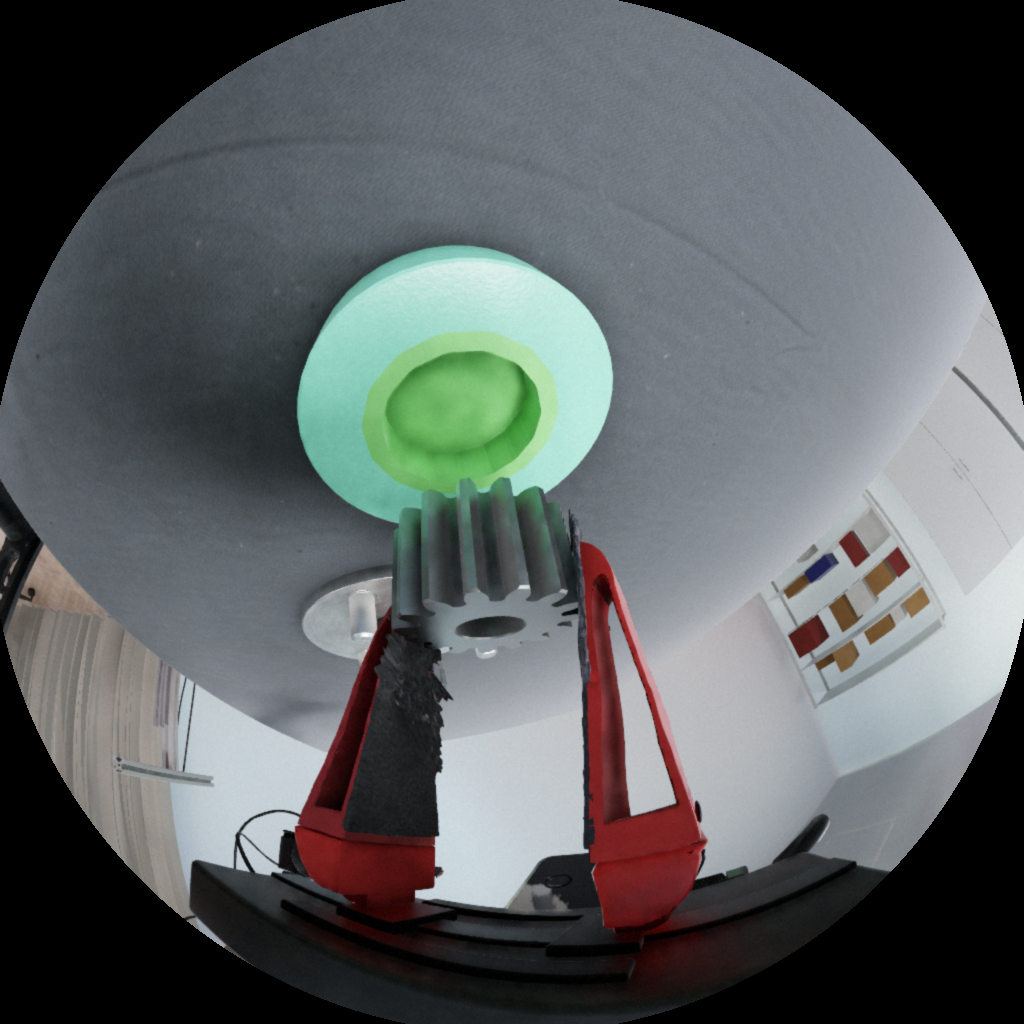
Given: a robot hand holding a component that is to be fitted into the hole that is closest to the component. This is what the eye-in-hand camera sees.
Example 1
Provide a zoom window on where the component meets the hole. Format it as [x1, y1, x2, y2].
[270, 280, 730, 740]
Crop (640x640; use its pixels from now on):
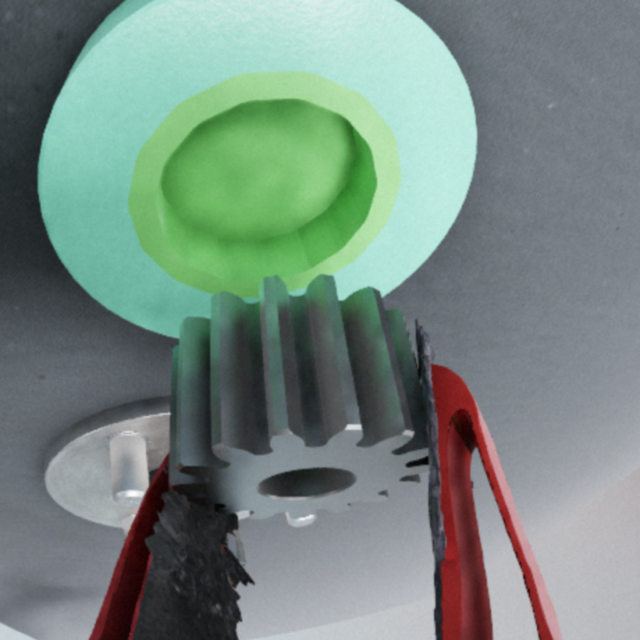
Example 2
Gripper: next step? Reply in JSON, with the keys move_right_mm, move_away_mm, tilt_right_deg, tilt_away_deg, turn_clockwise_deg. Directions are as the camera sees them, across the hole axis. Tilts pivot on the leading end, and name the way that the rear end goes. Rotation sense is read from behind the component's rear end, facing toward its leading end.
{"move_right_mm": 3.6, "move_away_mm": -11.2, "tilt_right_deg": 8, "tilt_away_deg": -2, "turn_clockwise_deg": 0}
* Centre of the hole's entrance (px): (269, 201)
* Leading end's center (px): (291, 351)
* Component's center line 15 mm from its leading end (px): (299, 426)
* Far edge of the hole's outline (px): (288, 276)
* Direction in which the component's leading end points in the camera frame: [-0.14, -0.80, 0.59]
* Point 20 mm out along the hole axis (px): (288, 266)
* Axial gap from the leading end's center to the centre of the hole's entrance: 30 mm
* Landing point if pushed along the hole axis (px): (263, 244)
